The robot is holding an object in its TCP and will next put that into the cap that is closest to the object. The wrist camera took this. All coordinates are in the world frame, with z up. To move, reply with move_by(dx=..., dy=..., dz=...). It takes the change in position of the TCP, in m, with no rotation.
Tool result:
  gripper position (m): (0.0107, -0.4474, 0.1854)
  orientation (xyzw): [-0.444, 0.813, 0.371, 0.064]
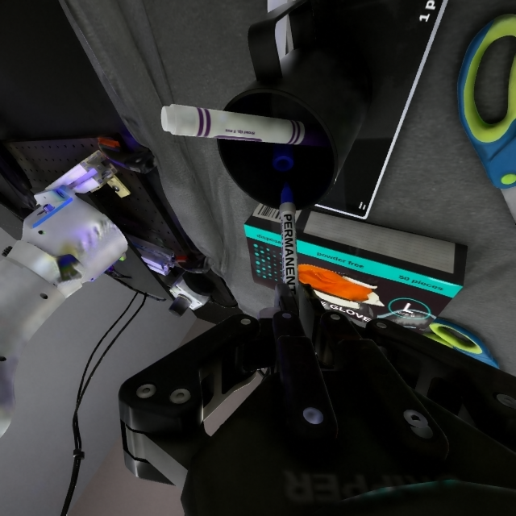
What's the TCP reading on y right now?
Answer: -0.4474
